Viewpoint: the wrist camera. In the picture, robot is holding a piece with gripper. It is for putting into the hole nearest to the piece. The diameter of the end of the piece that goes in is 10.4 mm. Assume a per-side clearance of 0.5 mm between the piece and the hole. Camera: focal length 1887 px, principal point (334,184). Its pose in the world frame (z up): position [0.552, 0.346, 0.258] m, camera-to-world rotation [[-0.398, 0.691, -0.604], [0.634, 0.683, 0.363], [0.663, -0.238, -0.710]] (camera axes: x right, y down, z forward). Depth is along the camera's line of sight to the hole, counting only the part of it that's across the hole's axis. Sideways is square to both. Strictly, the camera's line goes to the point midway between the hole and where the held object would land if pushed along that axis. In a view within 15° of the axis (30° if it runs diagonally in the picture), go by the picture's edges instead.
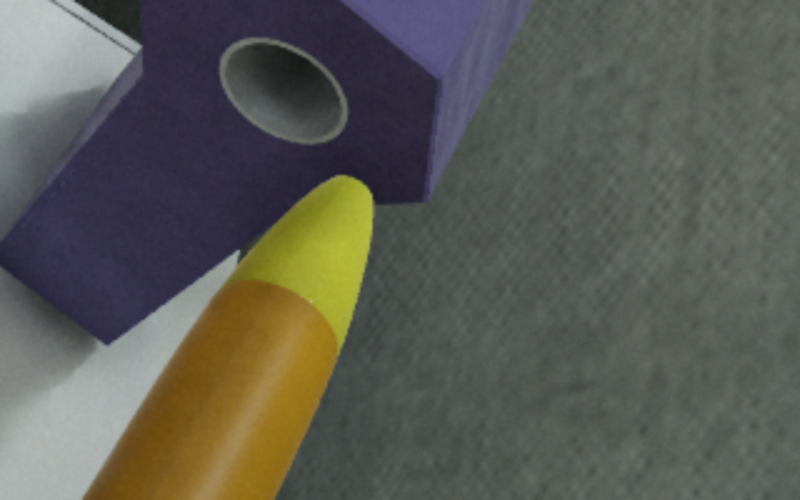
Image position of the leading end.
(350,192)
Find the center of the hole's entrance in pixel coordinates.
(283,92)
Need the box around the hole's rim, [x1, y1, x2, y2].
[225, 43, 341, 138]
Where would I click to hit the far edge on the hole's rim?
(264,126)
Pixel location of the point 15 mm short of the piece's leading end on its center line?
(280,320)
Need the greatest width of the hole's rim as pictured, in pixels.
127 px
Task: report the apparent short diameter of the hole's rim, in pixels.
79 px
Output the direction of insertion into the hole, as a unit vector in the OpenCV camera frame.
[0.40, -0.69, 0.60]
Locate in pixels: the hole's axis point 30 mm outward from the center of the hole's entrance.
(126,342)
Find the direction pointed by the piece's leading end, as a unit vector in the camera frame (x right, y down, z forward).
[0.37, -0.66, 0.65]
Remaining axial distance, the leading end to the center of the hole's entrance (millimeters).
10 mm
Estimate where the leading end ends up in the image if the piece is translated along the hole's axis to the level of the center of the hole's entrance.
(396,110)
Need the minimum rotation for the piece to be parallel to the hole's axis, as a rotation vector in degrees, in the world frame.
[0, 4, 1]
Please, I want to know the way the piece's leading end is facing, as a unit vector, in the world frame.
[-1.00, 0.02, -0.06]
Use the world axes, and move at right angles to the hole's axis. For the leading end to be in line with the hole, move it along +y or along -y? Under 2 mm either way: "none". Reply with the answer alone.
-y
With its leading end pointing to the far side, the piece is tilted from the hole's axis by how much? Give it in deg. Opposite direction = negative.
4
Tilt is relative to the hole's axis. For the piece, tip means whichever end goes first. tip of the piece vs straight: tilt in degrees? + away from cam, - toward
+4°
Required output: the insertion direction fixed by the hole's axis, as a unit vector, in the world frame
[-1.00, 0.00, 0.00]
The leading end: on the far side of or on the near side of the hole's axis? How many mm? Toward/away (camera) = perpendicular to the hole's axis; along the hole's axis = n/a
near side, 6 mm
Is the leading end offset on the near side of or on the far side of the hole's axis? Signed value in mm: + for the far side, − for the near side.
-6
